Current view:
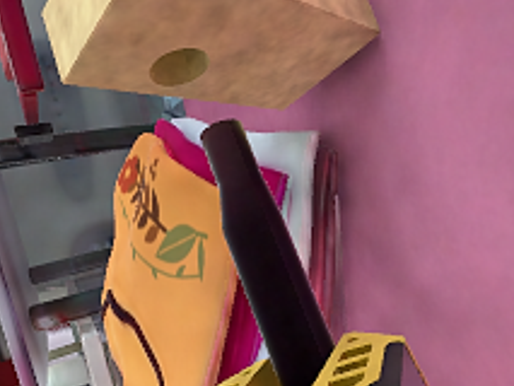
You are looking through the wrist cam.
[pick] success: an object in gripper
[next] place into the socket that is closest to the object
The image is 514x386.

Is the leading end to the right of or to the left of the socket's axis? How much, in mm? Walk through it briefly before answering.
Leading end at (220, 129), socket at (179, 68)
Gap along the axis ≈ 25.3 mm
Pushed straight in, it lands at (201, 72)
Its miss has a component of 18.8 px to the right
Scale that way ≈ 2.55 px/mm
Offset = 18.8 / 2.55 = 7.4 mm
Final answer: right, 7.4 mm
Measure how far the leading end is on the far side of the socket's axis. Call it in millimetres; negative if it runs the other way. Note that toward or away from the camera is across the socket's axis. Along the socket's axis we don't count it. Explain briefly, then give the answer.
Leading end at (220, 129), socket at (179, 68)
Gap along the axis ≈ 25.3 mm
Pushed straight in, it lands at (201, 72)
Its miss has a component of 10.0 px further from the camera
Scale that way ≈ 1.42 px/mm
Offset = 10.0 / 1.42 = 7.0 mm
Final answer: 7.0
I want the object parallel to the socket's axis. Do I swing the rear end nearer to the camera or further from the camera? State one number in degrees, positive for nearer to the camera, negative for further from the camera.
0
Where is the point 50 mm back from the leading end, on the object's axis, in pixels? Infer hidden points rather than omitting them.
(262, 247)
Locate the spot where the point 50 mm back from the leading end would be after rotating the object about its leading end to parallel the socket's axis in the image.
(260, 248)
